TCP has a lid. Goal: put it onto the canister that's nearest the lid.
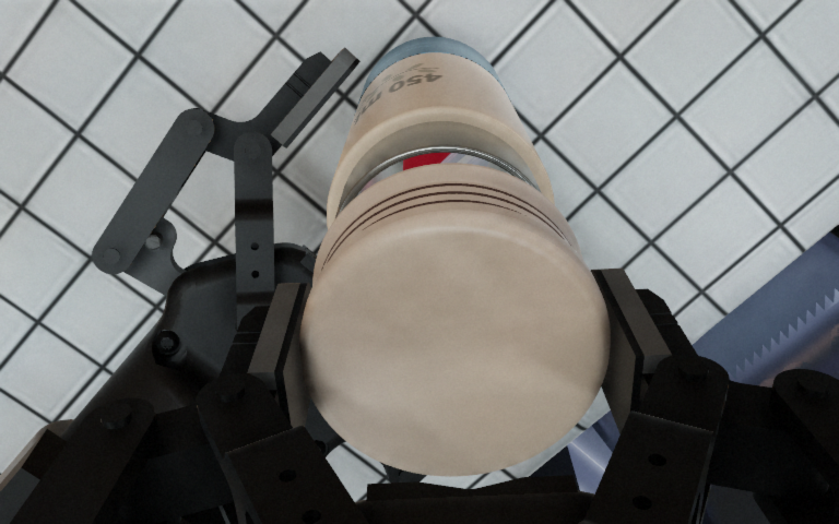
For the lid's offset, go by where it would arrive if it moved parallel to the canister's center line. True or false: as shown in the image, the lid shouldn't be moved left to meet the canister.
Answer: False

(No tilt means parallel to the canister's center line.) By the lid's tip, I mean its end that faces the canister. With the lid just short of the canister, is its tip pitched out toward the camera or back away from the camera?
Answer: Out toward the camera

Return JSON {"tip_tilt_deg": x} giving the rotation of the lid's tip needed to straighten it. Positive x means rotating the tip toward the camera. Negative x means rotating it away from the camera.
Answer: {"tip_tilt_deg": -3}

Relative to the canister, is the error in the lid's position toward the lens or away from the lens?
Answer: Away from the lens

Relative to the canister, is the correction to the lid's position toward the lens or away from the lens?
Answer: Toward the lens

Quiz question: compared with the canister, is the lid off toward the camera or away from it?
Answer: Away from it
